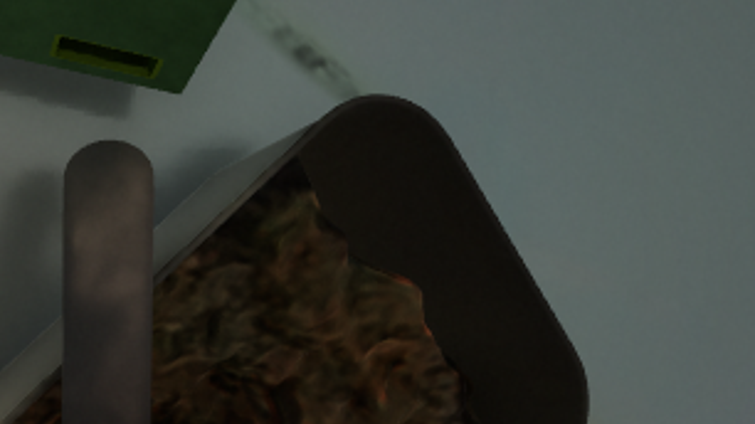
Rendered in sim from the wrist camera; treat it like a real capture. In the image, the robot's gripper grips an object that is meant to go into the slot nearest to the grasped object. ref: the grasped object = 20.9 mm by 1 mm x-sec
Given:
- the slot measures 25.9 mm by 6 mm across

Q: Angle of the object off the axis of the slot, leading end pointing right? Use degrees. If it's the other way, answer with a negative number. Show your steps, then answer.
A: Leading end at [108, 140]
50 mm back along its center line: [106, 335]
If it were straight, that would be at [108, 333]
The difference has a component of 1.7 px left
At about 4.92 px/mm, that's 1.7 / 4.92 = 0.3 mm
Its back end leans asin(0.3 / 50) = 0° that way
Answer: 0

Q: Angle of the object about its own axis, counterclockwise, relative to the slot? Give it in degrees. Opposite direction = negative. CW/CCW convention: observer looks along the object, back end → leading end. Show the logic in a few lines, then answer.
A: Across its leading end, its midline runs from [86, 141] to [131, 140]
Matched to the slot, that would run from [87, 136] to [129, 145]
So it's rolled about 19° counterclockwise
Answer: 19

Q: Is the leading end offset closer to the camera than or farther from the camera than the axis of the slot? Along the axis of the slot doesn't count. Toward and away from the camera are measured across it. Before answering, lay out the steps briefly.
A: Leading end at [108, 140], slot at [106, 57]
Gap along the axis ≈ 24.8 mm
Pushed straight in, it lands at [108, 65]
Its miss has a component of 7.8 px farther from the camera
Scale that way ≈ 3.23 px/mm
Offset = 7.8 / 3.23 = 2.4 mm
Answer: Farther

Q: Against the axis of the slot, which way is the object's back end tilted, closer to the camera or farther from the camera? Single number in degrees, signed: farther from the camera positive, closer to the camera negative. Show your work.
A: Leading end at [108, 140]
50 mm back along its center line: [106, 335]
If it were straight, that would be at [108, 333]
The difference has a component of 2.3 px farther from the camera
At about 1.84 px/mm, that's 2.3 / 1.84 = 1.2 mm
Its back end leans asin(1.2 / 50) = 1° that way, so its leading end points closer to the camera
Answer: 1
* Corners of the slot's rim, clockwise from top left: [60, 36], [159, 59], [150, 77], [54, 56]
